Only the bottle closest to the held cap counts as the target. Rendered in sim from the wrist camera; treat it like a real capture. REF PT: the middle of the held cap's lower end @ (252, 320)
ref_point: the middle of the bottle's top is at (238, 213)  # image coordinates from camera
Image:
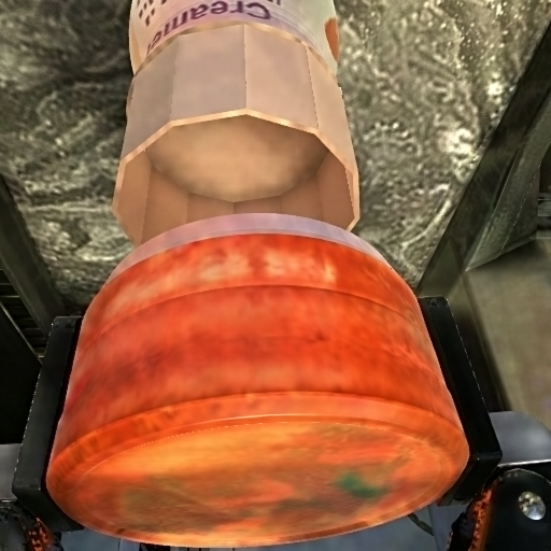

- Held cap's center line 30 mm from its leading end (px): (260, 453)
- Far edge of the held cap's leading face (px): (253, 390)
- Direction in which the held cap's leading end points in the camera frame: [-0.07, -0.77, 0.64]
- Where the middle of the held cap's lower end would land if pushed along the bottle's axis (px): (249, 211)
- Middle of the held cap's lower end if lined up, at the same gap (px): (240, 322)

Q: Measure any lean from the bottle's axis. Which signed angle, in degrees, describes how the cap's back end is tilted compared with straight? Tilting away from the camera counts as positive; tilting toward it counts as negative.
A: -4°

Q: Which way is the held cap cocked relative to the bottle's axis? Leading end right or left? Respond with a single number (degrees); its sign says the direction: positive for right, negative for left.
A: -1

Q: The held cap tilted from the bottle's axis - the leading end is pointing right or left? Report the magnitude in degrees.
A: Left, 1 degree

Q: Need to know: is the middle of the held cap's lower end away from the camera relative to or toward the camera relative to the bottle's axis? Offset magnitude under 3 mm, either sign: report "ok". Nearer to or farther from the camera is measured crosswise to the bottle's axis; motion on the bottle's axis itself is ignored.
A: ok

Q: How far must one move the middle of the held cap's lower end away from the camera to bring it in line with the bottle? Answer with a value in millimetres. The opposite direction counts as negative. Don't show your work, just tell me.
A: 0.6
